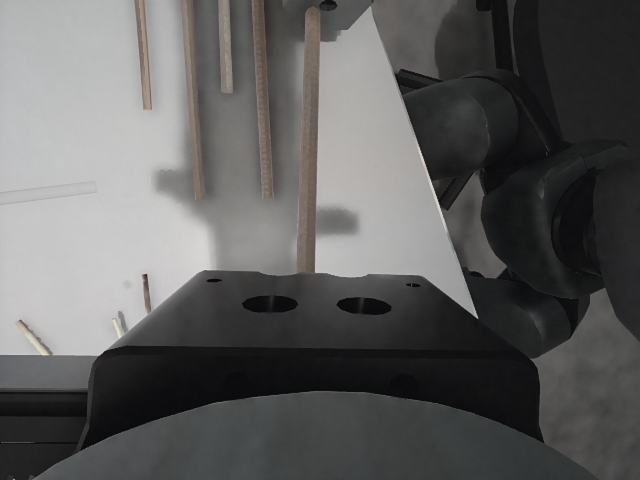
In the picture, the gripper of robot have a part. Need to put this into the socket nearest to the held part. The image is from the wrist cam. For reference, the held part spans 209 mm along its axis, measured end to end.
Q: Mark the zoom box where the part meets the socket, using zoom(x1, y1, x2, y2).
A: zoom(260, 0, 360, 100)
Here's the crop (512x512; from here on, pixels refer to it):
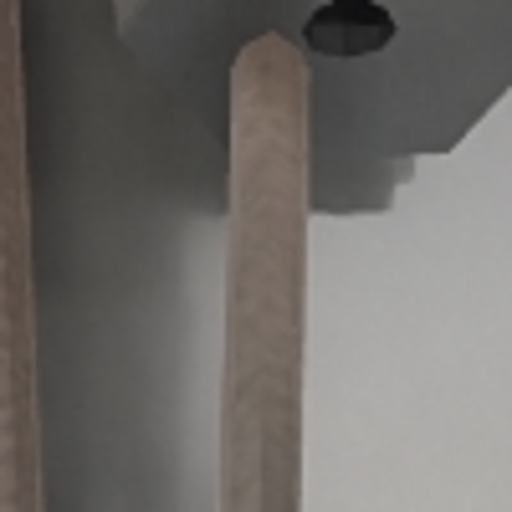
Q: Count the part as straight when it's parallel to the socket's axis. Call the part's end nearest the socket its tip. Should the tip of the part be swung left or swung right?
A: It should be swung left.
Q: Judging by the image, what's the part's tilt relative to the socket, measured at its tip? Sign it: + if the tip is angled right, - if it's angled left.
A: 3°
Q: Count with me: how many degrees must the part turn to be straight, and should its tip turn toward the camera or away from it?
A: 13 degrees, toward the camera.
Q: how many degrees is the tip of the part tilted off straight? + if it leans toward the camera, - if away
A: -13°
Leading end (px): (270, 66)
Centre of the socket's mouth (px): (350, 28)
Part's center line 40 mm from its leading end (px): (261, 412)
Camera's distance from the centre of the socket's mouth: 21.0 cm
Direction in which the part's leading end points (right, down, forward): [0.01, -0.95, 0.31]
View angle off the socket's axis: 52°
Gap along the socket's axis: 3 mm
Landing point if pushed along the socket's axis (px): (268, 32)
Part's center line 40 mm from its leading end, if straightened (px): (295, 474)
